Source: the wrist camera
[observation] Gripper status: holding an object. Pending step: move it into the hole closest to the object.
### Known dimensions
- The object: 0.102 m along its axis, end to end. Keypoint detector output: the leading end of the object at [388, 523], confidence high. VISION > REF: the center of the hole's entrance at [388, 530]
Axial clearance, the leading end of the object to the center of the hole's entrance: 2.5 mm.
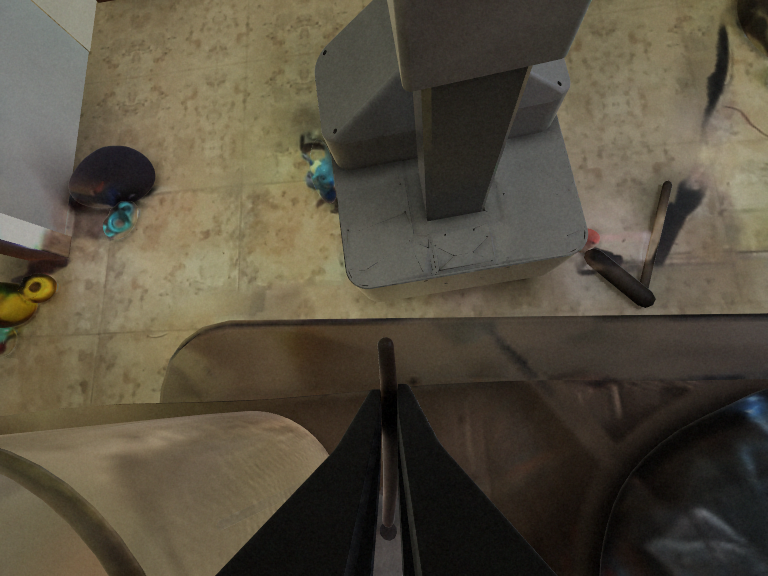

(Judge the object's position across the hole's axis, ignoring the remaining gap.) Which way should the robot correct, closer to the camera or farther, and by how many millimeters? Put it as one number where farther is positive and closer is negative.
-2 mm

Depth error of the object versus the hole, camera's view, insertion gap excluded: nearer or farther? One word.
farther

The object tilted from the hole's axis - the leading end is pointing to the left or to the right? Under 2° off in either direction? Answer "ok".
ok

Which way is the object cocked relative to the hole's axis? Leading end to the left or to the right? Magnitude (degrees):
1° left

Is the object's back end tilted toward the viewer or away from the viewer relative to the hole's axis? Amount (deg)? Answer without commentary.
1° away

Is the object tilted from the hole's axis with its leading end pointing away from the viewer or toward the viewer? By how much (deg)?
1° toward
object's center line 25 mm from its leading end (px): [387, 492]
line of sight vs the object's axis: 23°
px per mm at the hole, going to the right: 2.4
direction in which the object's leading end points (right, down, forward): [0.01, 0.83, 0.56]
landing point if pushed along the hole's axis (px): [388, 525]
